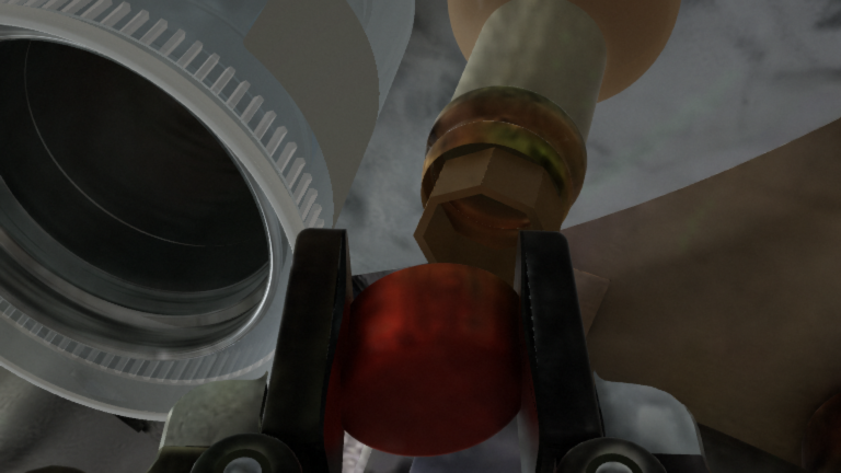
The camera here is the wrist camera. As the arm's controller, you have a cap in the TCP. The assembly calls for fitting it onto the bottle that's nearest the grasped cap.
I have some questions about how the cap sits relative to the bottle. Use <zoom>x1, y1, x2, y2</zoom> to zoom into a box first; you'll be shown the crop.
<zoom>280, 143, 610, 473</zoom>
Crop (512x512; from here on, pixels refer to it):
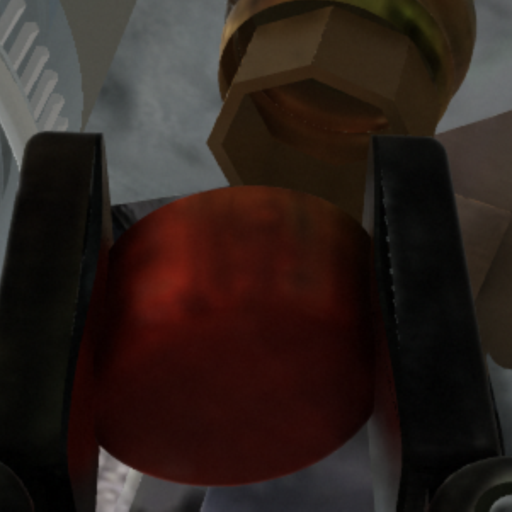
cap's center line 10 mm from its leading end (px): x=239, y=370
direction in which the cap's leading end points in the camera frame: [-0.01, -0.64, 0.77]
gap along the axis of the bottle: 16 mm
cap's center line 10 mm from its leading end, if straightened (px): x=207, y=367
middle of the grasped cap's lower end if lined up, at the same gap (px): x=276, y=267
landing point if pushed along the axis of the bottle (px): x=277, y=175
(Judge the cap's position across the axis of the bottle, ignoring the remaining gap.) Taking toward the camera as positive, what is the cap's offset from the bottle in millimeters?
-4 mm
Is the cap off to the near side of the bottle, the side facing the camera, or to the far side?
far
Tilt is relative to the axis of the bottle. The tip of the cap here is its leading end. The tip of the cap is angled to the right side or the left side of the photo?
It is angled to the left side.
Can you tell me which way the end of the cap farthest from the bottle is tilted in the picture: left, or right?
Right
